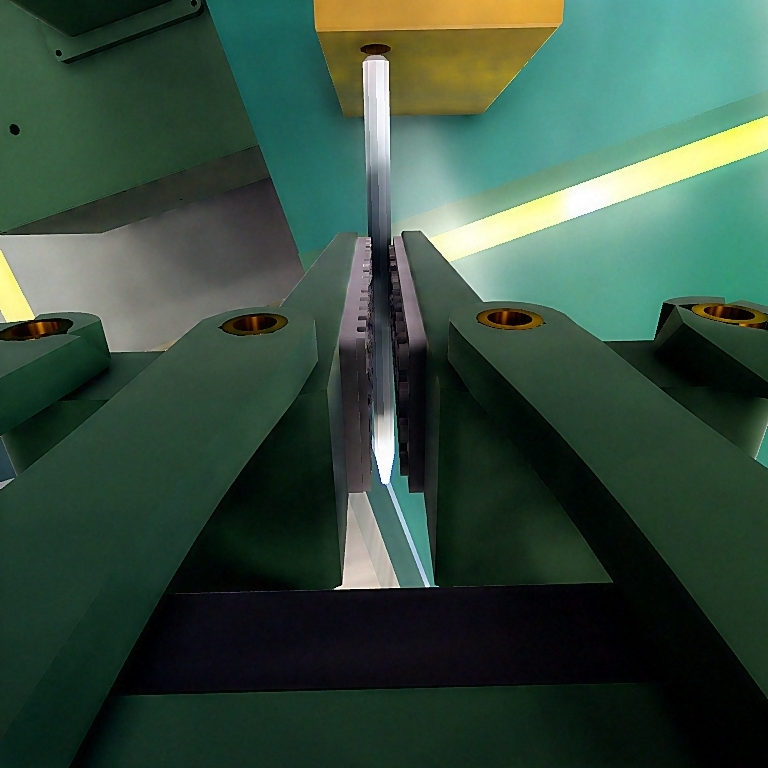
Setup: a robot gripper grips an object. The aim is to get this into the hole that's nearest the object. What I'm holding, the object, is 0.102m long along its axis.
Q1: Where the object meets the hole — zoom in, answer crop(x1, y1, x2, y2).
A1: crop(250, 10, 460, 220)
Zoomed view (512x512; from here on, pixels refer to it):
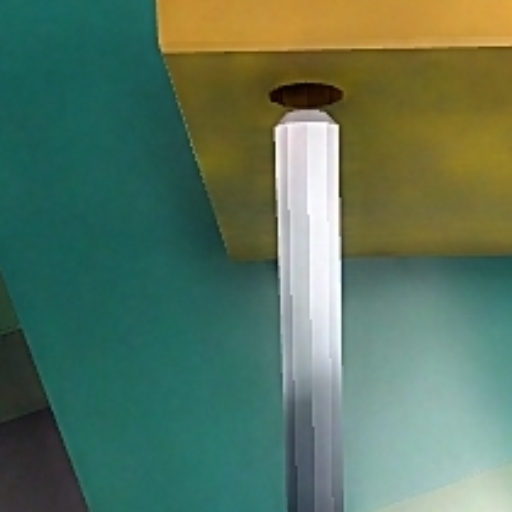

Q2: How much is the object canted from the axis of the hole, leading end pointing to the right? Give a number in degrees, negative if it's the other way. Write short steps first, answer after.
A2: Leading end at [306, 113]
20 mm back along its center line: [312, 375]
If it were straight, that would be at [311, 373]
The difference has a component of 0.7 px to the right
At about 11.28 px/mm, that's 0.7 / 11.28 = 0.1 mm
Its tail end leans asin(0.1 / 20) = 0° that way
Answer: 0

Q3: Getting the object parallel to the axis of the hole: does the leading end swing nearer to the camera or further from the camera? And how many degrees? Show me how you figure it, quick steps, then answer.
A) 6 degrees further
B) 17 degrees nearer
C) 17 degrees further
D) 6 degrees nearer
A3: Leading end at [306, 113]
20 mm back along its center line: [312, 375]
If it were straight, that would be at [311, 373]
The difference has a component of 3.0 px further from the camera
At about 1.38 px/mm, that's 3.0 / 1.38 = 2.2 mm
Its tail end leans asin(2.2 / 20) = 6° that way, so its leading end points nearer to the camera
Answer: A

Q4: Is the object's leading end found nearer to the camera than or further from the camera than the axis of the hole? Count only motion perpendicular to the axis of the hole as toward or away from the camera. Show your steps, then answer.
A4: Leading end at [306, 113], hole at [306, 95]
Gap along the axis ≈ 2.6 mm
Pushed straight in, it lands at [305, 78]
Its miss has a component of 17.2 px nearer to the camera
Scale that way ≈ 4.07 px/mm
Offset = 17.2 / 4.07 = 4.2 mm
Answer: Nearer

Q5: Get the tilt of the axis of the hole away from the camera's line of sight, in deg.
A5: 74

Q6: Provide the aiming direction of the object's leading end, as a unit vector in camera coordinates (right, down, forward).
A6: [-0.02, -0.92, -0.39]

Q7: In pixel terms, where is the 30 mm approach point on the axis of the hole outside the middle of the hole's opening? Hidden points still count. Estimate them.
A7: [313, 466]

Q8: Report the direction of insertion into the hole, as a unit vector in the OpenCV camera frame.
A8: [-0.02, -0.96, -0.29]

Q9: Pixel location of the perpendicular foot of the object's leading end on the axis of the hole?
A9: [306, 129]
